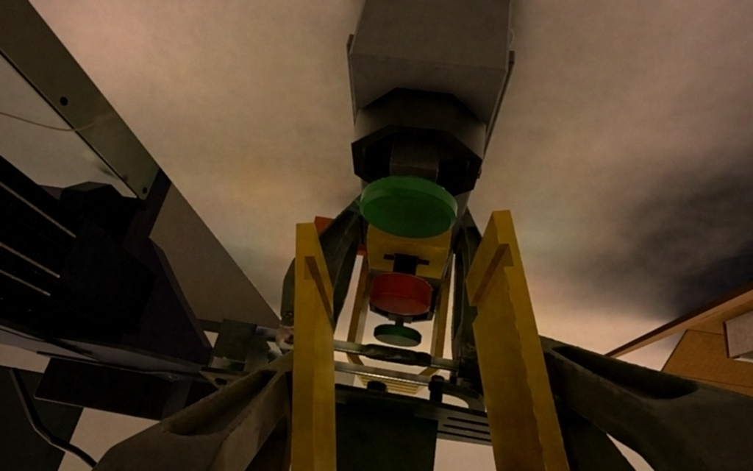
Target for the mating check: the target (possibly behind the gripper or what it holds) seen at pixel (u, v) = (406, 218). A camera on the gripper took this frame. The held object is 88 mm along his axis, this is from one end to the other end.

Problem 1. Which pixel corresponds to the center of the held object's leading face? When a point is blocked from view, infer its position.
(400, 255)
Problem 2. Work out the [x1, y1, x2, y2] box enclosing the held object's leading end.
[295, 209, 510, 289]
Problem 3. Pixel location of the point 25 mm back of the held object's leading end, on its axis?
(408, 331)
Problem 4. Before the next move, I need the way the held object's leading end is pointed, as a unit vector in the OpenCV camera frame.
[-0.06, -0.88, 0.46]
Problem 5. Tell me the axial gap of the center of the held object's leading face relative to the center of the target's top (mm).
13
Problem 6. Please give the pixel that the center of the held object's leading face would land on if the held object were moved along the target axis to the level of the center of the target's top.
(406, 220)
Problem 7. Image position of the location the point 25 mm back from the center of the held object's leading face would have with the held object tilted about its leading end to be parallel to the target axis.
(388, 331)
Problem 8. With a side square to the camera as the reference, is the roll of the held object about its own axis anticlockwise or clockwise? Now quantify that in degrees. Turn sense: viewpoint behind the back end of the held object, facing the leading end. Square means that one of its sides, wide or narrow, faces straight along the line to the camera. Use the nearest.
4° clockwise
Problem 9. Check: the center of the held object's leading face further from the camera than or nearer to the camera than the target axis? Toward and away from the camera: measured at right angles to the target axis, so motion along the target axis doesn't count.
Further
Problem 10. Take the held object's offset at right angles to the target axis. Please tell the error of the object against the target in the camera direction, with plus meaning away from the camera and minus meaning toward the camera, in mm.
+2 mm
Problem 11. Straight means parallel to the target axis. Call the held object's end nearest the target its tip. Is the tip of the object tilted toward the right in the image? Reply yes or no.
no
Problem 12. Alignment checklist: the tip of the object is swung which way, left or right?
left
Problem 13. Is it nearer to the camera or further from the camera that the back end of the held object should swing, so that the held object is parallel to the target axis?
Further
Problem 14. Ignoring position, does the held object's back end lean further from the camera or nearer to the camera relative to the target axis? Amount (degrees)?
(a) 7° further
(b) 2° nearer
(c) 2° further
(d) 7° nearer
b
